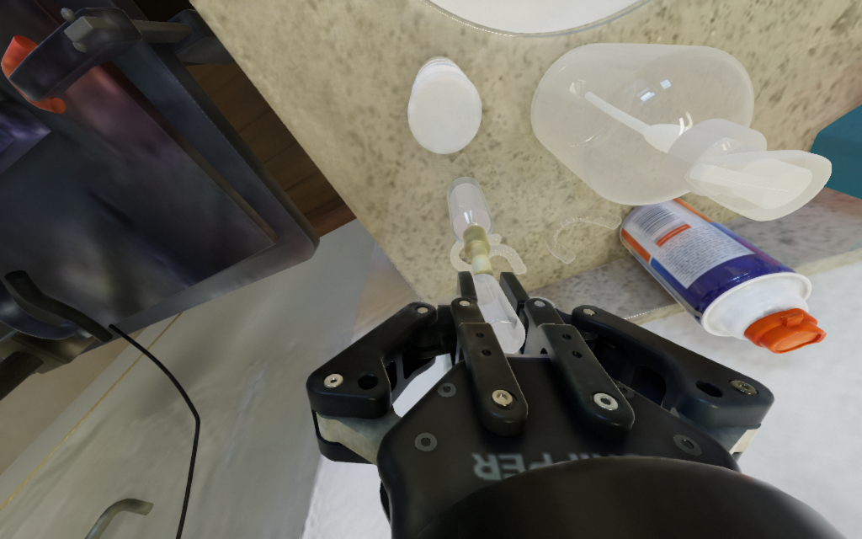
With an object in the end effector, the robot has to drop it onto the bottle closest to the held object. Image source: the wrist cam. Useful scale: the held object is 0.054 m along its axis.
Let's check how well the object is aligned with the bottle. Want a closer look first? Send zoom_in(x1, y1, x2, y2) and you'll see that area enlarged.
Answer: zoom_in(440, 250, 580, 390)
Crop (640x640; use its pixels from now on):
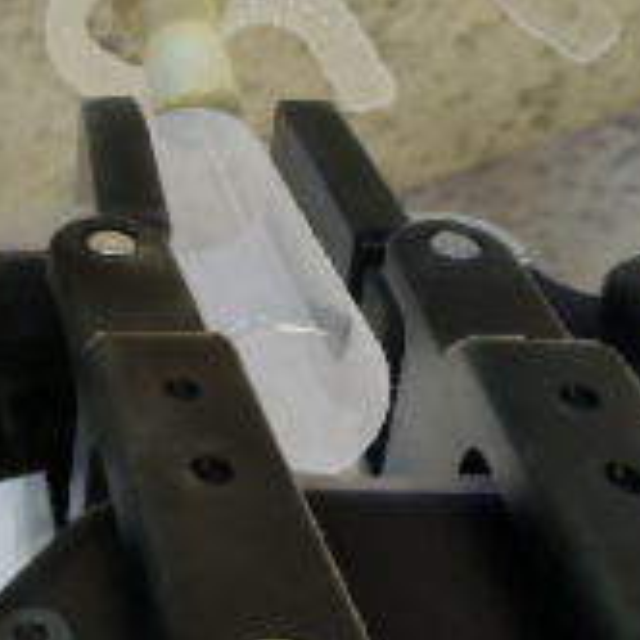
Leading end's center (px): [189, 182]
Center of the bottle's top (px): [199, 121]
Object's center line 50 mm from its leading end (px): [276, 375]
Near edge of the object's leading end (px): [170, 109]
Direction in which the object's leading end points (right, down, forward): [0.00, -0.31, 0.95]
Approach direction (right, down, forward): [0.00, -0.62, 0.78]

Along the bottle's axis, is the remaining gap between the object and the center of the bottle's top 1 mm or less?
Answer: No
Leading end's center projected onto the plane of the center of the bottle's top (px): [180, 136]

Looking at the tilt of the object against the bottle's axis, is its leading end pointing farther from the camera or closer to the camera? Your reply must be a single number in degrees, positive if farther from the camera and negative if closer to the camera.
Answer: 20

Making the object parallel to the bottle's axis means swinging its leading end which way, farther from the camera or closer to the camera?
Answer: Closer

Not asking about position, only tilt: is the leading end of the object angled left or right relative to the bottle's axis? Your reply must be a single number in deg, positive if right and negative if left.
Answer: -5

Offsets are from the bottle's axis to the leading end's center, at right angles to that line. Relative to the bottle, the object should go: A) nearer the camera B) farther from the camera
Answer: A

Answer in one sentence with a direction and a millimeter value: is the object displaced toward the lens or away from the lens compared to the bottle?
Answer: It is displaced 2.1 mm away from the lens.

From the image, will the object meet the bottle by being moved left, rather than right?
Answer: No

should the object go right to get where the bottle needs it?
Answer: yes
